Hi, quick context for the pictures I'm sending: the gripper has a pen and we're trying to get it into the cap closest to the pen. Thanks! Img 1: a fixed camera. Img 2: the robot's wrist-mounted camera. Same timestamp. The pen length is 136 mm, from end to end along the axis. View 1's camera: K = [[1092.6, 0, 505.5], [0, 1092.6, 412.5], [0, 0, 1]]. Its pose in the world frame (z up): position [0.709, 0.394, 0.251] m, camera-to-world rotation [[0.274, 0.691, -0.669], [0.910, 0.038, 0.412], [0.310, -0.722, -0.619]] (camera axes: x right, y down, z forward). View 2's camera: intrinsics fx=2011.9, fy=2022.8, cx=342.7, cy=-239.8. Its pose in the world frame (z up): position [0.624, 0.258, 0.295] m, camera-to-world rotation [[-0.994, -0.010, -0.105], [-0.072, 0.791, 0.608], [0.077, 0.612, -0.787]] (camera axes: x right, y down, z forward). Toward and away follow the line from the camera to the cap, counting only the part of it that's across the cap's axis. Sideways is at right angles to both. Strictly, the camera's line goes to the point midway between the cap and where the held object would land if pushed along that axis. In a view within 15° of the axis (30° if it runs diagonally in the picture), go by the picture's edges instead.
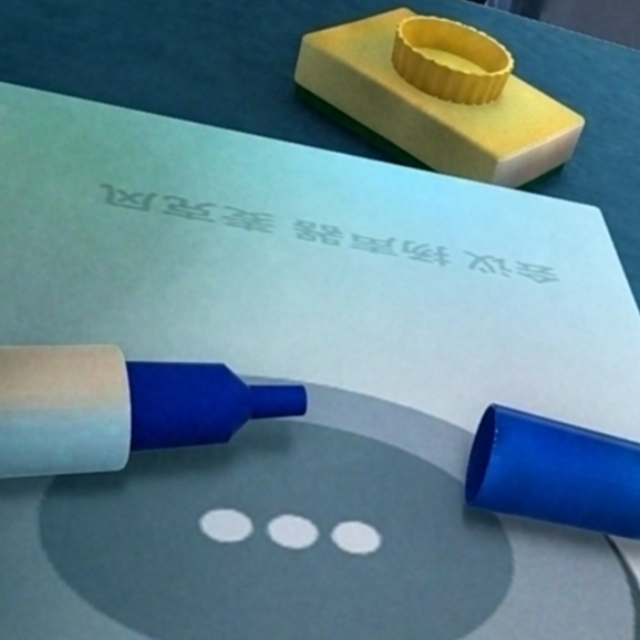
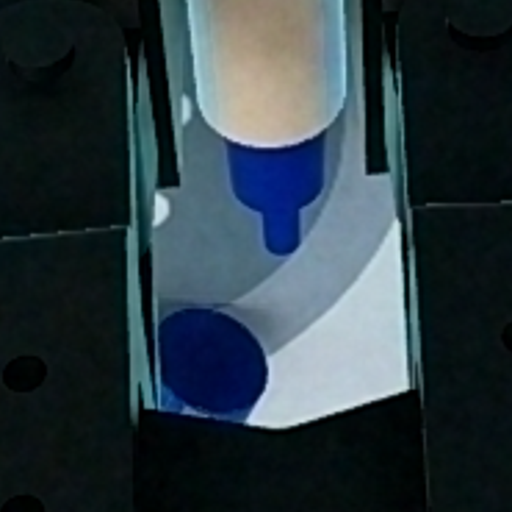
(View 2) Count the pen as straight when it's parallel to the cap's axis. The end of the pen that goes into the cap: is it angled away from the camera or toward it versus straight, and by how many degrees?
Away from the camera, 9°
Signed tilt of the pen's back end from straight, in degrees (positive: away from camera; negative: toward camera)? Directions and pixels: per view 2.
-9°
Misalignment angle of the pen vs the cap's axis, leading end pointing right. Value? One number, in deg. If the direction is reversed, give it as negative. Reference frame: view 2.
20
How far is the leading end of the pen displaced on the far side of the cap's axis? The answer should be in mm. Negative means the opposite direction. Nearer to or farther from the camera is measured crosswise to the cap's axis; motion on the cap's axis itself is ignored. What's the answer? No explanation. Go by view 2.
-2
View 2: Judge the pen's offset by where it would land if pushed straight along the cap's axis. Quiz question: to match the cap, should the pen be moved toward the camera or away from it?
Away from it
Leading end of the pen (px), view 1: (302, 400)
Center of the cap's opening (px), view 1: (479, 454)
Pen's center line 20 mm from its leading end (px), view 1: (138, 406)
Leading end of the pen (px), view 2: (282, 240)
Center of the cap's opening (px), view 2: (210, 360)
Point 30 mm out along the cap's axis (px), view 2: (299, 190)
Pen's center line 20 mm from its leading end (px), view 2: (273, 108)
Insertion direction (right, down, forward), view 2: [-0.35, 0.75, 0.55]
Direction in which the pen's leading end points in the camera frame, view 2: [0.03, 0.80, 0.60]
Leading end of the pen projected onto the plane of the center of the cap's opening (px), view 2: (210, 375)
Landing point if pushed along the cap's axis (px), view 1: (484, 443)
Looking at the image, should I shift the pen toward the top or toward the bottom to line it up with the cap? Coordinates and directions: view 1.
Shift it toward the bottom of the image.
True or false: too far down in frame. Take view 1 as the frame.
False
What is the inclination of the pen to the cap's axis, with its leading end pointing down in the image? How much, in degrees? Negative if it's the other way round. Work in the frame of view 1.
-15
